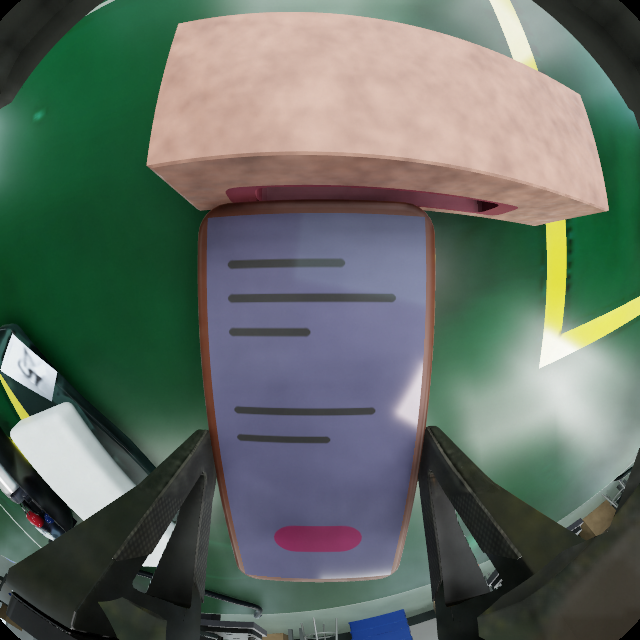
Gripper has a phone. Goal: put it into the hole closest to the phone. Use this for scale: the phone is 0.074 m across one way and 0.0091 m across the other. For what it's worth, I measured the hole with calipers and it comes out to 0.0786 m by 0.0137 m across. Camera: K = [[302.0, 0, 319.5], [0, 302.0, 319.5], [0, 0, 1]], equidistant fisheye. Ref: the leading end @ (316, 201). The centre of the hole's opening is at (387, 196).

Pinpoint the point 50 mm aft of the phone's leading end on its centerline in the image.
(316, 361)
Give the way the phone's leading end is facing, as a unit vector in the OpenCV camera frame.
[0.00, -0.99, -0.11]
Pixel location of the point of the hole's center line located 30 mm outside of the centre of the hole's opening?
(391, 294)
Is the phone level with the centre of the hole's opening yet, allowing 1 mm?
Yes
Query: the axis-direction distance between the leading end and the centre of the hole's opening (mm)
0.6 mm
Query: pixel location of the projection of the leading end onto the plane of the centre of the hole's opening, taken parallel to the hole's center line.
(316, 199)
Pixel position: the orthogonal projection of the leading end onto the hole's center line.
(387, 198)
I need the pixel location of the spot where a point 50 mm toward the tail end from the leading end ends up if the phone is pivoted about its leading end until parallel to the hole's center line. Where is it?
(319, 362)
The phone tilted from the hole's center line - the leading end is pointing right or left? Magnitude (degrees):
Right, 1°
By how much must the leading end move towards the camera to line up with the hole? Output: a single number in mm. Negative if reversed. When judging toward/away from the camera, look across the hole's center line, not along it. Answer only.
0.6
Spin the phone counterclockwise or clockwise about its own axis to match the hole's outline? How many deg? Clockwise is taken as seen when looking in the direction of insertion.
Clockwise, 6°
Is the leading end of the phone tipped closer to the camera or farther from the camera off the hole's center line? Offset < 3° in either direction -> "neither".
neither
